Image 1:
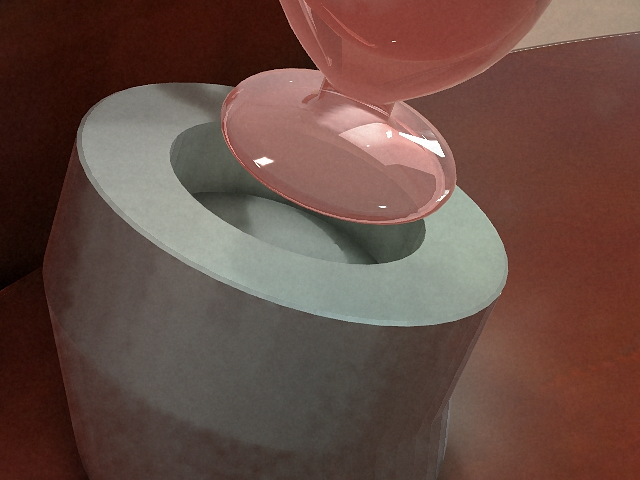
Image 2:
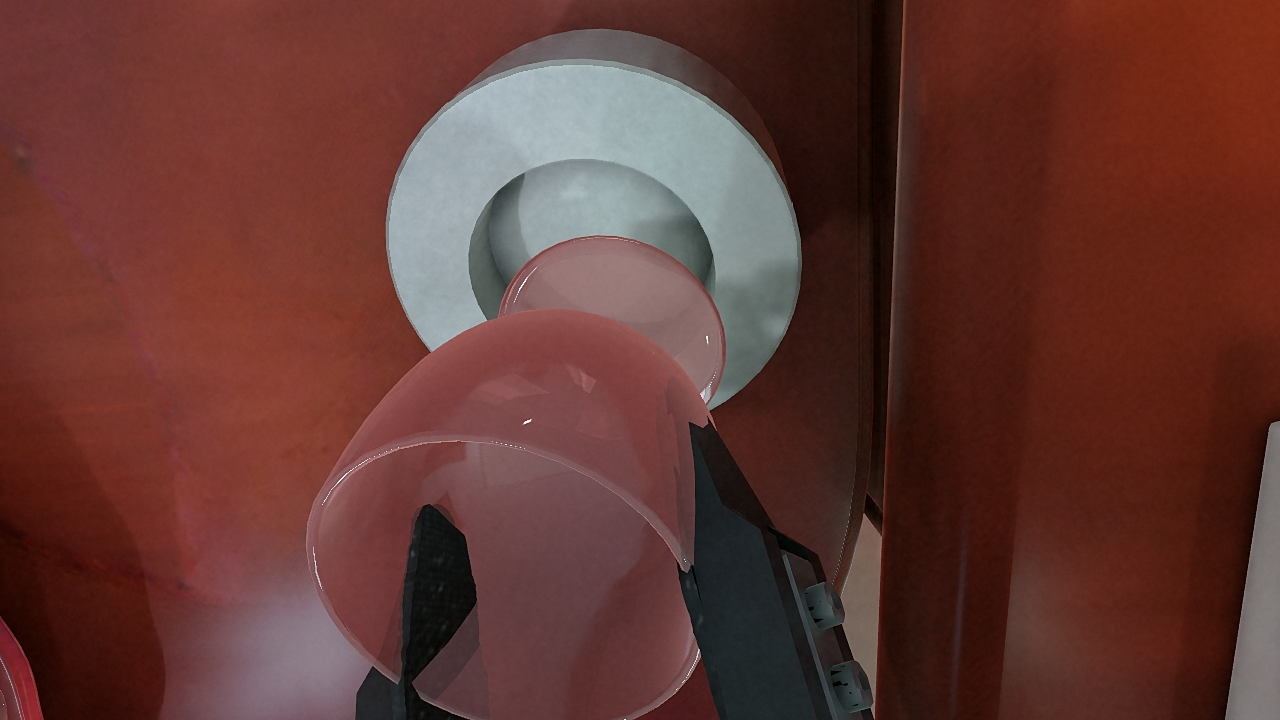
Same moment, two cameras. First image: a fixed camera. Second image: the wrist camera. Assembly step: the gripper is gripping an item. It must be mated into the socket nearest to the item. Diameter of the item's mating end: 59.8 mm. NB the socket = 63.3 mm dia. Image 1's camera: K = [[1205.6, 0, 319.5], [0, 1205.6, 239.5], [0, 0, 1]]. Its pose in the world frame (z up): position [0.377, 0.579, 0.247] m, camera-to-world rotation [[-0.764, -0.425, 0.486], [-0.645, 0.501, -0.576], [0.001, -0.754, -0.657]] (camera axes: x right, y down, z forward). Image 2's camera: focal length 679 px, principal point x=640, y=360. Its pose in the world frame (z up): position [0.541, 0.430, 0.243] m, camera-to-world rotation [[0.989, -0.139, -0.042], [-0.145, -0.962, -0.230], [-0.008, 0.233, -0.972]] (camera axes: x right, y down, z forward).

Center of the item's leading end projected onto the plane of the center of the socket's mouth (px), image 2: x=613, y=331
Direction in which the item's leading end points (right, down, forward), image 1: [-0.28, 0.76, 0.59]
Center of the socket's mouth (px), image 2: x=591, y=280
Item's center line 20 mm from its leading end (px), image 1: x=362, y=82
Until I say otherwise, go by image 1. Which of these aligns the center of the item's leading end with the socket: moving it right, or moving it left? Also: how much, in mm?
5.3 mm left
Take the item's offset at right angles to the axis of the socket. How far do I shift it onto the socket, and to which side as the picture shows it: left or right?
5.3 mm to the left
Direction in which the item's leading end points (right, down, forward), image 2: [0.15, -0.46, 0.87]
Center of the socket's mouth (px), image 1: x=300, y=187
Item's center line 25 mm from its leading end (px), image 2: x=590, y=391
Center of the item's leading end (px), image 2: x=611, y=343
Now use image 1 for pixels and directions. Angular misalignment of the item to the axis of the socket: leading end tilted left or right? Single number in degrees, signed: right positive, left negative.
+1
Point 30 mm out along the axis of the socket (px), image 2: x=573, y=346
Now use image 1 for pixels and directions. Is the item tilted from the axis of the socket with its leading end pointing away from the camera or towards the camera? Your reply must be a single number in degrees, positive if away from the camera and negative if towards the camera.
+9
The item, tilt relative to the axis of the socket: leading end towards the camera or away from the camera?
Away
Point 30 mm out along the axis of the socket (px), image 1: x=342, y=74
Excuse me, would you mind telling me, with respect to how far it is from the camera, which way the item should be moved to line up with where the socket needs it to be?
Nearer the camera
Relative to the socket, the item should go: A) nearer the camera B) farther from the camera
A
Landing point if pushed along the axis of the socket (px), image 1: x=329, y=170
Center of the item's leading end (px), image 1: x=337, y=150
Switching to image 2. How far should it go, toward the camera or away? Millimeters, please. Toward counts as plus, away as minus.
+13.7 mm
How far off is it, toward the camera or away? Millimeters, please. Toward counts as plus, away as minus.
-13.7 mm
